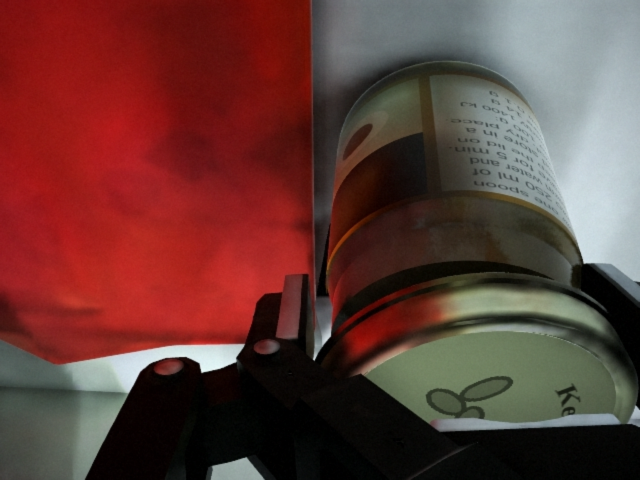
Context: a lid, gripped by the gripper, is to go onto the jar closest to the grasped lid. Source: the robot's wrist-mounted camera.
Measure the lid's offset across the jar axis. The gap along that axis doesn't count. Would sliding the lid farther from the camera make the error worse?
No
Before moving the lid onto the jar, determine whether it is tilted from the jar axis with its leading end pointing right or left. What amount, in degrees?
7° left
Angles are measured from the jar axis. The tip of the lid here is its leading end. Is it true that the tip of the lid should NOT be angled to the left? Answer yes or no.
yes
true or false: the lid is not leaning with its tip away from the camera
false
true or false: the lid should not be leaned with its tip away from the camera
true
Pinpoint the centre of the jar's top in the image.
(456,344)
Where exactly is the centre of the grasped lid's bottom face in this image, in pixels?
(462,385)
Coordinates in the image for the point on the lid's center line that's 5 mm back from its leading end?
(466,402)
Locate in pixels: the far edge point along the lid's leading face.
(472,464)
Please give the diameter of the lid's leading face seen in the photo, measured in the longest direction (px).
318
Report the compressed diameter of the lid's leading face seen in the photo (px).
189
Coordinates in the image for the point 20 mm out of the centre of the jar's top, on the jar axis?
(463,414)
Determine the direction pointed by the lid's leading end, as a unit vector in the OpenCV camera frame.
[-0.02, -0.63, 0.77]
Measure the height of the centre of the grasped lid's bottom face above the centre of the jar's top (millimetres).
15.0
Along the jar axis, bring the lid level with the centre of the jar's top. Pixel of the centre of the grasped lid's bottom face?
(456,334)
